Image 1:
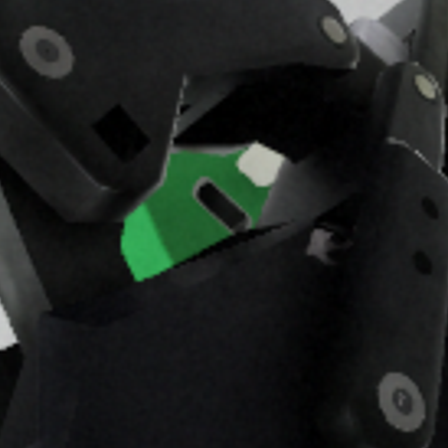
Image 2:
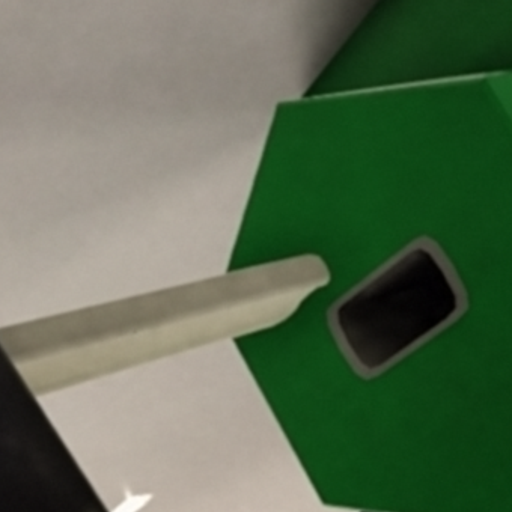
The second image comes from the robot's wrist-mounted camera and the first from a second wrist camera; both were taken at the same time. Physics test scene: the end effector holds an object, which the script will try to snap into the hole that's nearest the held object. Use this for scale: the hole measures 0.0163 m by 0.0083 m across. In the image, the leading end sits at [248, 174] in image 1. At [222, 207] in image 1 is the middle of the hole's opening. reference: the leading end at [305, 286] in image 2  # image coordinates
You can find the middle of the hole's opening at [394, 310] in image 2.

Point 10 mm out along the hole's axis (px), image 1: [245, 190]
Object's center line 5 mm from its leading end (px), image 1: [261, 165]
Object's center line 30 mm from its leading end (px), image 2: [109, 340]
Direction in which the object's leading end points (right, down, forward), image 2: [0.71, -0.18, 0.68]
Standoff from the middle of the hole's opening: 0.0097 m
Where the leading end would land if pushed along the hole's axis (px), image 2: [359, 271]
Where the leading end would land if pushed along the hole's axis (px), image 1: [226, 191]

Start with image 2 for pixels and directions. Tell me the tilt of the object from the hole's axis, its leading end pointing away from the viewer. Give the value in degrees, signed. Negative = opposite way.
1

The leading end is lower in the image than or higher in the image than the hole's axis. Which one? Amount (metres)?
Higher, 0.0052 m

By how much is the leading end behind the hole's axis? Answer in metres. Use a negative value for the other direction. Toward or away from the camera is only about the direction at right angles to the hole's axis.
0.0032

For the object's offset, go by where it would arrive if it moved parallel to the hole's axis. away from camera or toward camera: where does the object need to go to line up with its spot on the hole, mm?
toward camera, 3.2 mm

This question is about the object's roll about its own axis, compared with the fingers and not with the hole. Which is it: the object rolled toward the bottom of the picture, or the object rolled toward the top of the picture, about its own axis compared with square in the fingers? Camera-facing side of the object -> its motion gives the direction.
Down

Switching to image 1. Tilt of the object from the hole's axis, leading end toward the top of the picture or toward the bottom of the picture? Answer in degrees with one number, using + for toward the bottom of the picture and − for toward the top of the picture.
-1
